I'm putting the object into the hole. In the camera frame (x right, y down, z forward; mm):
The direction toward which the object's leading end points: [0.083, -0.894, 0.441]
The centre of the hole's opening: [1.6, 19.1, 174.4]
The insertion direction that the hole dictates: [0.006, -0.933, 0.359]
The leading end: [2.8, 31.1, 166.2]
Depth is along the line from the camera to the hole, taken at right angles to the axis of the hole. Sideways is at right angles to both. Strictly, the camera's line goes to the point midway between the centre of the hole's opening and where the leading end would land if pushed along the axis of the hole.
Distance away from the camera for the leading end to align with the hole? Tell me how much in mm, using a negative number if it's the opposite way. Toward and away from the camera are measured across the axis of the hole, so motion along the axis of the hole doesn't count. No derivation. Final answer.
3.3
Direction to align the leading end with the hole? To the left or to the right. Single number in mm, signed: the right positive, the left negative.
-1.3
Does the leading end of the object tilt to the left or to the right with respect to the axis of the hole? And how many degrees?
4° right
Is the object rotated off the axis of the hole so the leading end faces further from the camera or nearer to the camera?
Further
